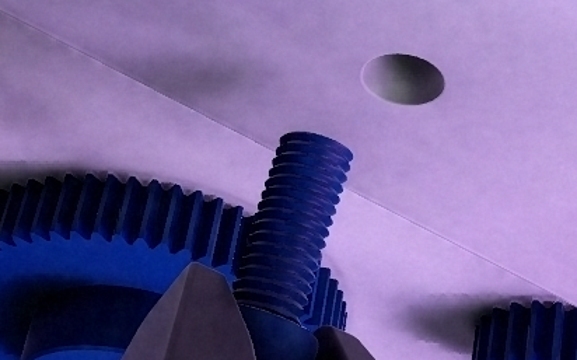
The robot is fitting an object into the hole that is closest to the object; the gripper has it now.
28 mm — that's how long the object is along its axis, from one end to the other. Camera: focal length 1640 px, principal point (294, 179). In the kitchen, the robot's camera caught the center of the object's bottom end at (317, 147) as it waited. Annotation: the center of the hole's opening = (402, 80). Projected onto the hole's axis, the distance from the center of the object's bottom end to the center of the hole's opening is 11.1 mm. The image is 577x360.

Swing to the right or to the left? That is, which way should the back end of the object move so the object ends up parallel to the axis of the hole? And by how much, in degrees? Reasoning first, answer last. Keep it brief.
Leading end at (317, 147)
20 mm back along its center line: (260, 321)
If it were straight, that would be at (286, 308)
The difference has a component of 25.0 px to the left
At about 9.86 px/mm, that's 25.0 / 9.86 = 2.5 mm
Its back end leans asin(2.5 / 20) = 7° that way, so its leading end points to the right
Answer: right, 7 degrees
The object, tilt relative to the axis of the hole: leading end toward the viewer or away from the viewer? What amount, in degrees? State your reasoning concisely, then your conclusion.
If it were straight, the object would be seen about 55° from end-on
It's seen about 70° from end-on
Its back end leans 70 - 55 = 15° away from the viewer, so its leading end points toward the viewer
Answer: toward, 15 degrees
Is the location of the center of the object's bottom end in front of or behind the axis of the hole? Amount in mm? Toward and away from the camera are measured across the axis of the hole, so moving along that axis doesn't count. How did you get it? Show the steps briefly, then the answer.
Leading end at (317, 147), hole at (402, 80)
Gap along the axis ≈ 11.1 mm
Pushed straight in, it lands at (332, 65)
Its miss has a component of 3.4 px toward the viewer
Scale that way ≈ 5.52 px/mm
Offset = 3.4 / 5.52 = 0.6 mm
Answer: in front, 0.6 mm
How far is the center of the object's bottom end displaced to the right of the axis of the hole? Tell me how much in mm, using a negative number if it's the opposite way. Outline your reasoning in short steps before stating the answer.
Leading end at (317, 147), hole at (402, 80)
Gap along the axis ≈ 11.1 mm
Pushed straight in, it lands at (332, 65)
Its miss has a component of 71.6 px to the left
Scale that way ≈ 9.06 px/mm
Offset = 71.6 / 9.06 = 7.9 mm
Answer: -7.9
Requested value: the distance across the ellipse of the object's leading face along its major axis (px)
76 px
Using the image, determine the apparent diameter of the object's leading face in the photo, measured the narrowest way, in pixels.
26 px
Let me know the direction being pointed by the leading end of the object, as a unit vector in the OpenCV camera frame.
[0.30, -0.90, 0.31]
